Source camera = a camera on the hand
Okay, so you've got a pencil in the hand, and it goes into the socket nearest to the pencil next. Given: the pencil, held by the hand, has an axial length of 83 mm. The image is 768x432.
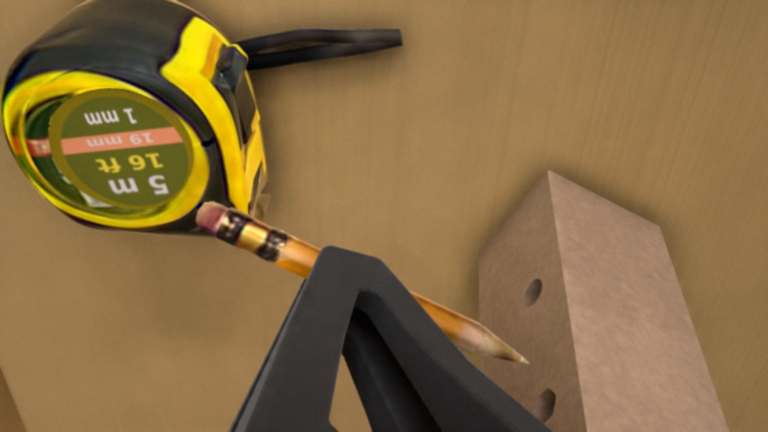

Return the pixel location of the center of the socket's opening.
[544, 406]
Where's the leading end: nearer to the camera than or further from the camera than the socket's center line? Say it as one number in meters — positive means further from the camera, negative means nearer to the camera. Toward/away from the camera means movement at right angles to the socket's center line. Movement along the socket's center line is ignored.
-0.004
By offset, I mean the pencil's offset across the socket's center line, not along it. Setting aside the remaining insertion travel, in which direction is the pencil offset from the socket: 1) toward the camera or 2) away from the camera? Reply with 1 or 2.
1
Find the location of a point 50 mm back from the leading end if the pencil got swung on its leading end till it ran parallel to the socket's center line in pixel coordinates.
[338, 280]
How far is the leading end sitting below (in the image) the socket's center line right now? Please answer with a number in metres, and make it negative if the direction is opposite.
-0.008
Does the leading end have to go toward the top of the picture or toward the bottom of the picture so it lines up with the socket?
Down
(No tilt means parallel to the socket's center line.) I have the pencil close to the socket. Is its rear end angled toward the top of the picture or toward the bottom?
Top
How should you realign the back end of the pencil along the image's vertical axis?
Tilt it down
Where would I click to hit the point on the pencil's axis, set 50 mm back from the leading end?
[339, 274]
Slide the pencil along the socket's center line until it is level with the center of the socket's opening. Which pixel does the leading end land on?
[564, 379]
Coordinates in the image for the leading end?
[530, 364]
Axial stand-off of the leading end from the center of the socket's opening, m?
0.010 m
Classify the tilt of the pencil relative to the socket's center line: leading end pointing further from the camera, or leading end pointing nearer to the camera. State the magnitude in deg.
Nearer, 1.9 degrees
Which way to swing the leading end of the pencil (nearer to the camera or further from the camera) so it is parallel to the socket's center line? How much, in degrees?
Further, 1.9 degrees
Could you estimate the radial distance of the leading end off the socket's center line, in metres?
0.009 m
